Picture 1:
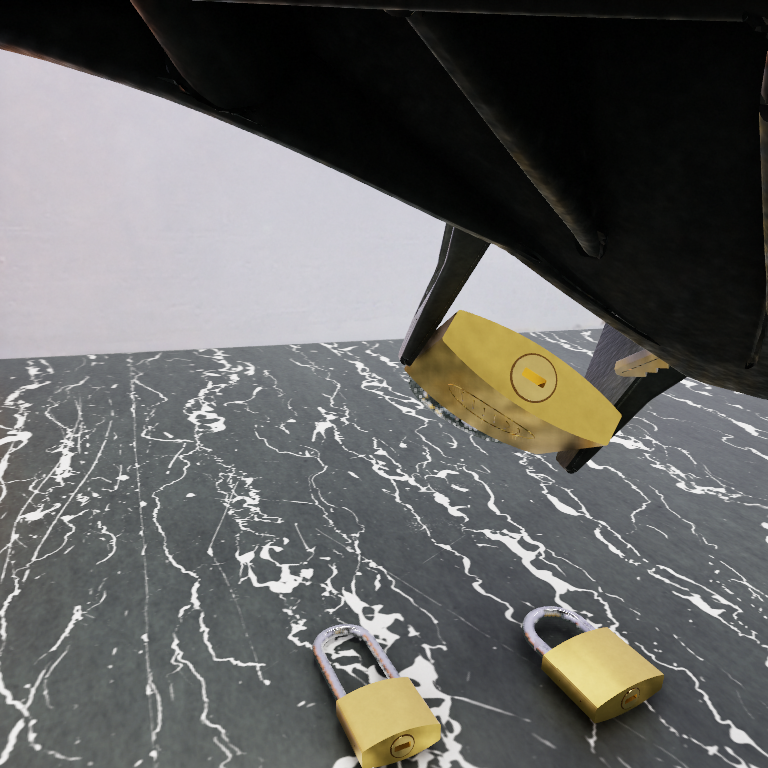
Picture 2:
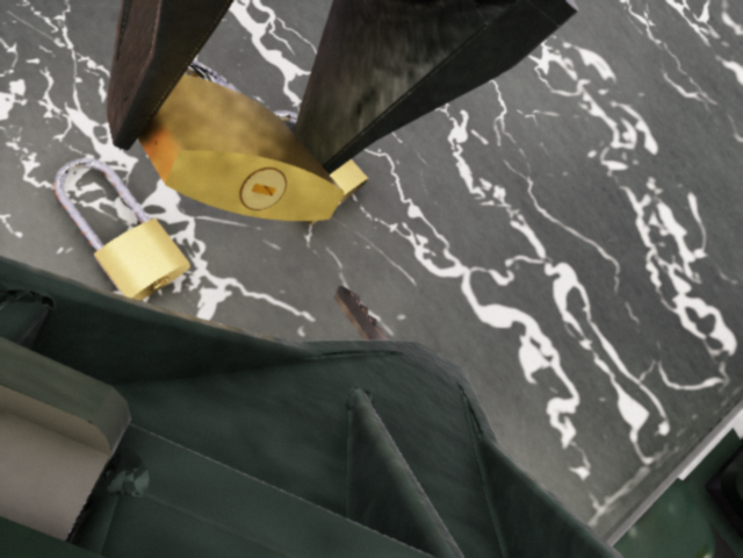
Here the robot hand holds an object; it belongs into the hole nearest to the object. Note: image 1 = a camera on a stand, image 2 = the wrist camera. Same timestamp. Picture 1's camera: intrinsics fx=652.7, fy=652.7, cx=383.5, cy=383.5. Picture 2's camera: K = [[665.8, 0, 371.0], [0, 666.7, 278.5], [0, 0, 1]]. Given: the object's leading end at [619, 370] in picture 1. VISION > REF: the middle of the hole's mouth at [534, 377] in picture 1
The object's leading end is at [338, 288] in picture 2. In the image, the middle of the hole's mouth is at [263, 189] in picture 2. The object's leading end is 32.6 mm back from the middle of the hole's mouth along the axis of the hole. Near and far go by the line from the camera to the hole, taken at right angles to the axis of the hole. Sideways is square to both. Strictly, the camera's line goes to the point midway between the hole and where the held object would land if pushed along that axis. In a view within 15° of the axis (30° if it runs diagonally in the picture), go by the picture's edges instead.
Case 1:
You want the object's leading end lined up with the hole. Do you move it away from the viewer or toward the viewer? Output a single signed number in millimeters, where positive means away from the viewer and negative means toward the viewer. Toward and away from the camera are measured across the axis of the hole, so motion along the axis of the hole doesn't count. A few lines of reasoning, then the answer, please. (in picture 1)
Picture 1: leading end at [619, 370], hole at [534, 377]
Picture 2: leading end at [338, 288], hole at [263, 189]
Let g be the gap along the axis, d the offset away from picture 1's camera, and s the offset downward in picture 1
s ≈ 4.4 mm
In picture 1 it looks 14.9 mm out along the axis: 0.45 g + 0.89 d - 0.03 s = 14.9
In picture 2 it looks 25.6 mm out along the axis: 0.69 g + 0.09 d + 0.72 s = 25.6
Solving: g = 32.4 mm, d = 0.5 mm
Answer: -0.5

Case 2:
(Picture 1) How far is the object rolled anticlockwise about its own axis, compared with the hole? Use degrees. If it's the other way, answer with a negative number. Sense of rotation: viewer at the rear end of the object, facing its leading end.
14

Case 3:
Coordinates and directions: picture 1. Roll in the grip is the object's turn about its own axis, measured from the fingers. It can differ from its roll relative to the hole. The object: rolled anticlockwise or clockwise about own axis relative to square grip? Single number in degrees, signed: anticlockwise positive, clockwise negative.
15

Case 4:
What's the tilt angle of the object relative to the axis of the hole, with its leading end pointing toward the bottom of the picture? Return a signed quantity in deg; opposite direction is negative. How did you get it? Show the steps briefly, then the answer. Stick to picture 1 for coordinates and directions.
Leading end at [619, 370]
10 mm back along its center line: [650, 359]
If it were straight, that would be at [652, 360]
The difference has a component of 2.4 px toward the top of the picture
At about 5.86 px/mm, that's 2.4 / 5.86 = 0.4 mm
Its rear end leans asin(0.4 / 10) = 2° that way, so its leading end points toward the bottom of the picture
Answer: 2

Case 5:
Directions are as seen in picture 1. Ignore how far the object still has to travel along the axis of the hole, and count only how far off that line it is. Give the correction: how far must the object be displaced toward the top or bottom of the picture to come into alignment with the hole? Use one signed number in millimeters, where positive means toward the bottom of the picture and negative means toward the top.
-4.4 mm

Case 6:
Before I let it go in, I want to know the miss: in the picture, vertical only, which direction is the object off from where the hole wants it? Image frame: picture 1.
Down

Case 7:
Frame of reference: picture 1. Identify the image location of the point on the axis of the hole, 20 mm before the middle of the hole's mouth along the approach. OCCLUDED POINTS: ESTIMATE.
[575, 362]

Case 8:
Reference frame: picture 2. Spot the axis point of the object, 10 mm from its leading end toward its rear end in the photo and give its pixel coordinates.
[361, 320]

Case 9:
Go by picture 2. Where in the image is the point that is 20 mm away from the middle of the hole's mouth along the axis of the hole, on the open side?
[302, 241]

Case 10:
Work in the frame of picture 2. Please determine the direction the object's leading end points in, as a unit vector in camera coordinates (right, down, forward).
[-0.49, -0.62, 0.61]

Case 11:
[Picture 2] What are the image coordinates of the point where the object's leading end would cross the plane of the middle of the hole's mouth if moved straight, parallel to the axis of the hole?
[272, 201]

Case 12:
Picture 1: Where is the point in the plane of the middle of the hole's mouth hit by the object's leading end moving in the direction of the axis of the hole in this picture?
[542, 394]

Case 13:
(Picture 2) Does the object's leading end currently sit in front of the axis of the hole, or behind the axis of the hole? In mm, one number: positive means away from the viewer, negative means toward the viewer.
4.5

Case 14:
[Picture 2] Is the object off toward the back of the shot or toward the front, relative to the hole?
Toward the back
